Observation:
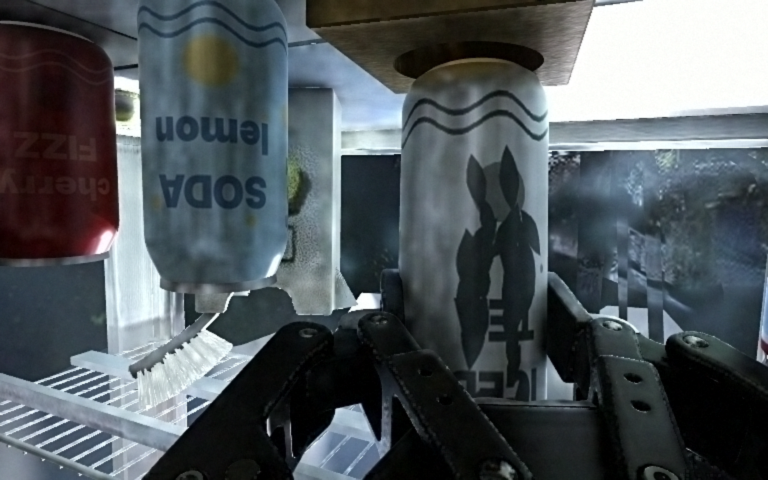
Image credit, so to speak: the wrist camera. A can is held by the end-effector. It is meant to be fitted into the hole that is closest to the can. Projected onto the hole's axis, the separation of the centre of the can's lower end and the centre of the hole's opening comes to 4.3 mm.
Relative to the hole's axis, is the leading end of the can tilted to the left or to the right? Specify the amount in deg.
Left, 1.1°
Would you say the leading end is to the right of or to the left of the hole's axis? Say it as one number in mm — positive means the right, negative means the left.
2.7
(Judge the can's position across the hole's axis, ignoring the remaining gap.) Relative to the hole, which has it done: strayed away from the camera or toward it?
away
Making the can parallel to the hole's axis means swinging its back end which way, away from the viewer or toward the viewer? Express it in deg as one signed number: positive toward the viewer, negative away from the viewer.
-8.2
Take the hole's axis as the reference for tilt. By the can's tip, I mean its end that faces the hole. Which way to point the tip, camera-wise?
Toward the camera.
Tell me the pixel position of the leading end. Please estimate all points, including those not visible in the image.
(473, 80)
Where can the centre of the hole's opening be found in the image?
(466, 65)
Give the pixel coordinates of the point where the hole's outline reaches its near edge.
(466, 41)
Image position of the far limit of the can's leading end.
(472, 100)
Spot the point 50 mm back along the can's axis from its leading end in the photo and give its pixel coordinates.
(471, 219)
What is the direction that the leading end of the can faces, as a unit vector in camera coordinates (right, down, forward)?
[0.02, -1.00, 0.04]
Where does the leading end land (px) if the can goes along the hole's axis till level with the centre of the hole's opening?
(474, 68)
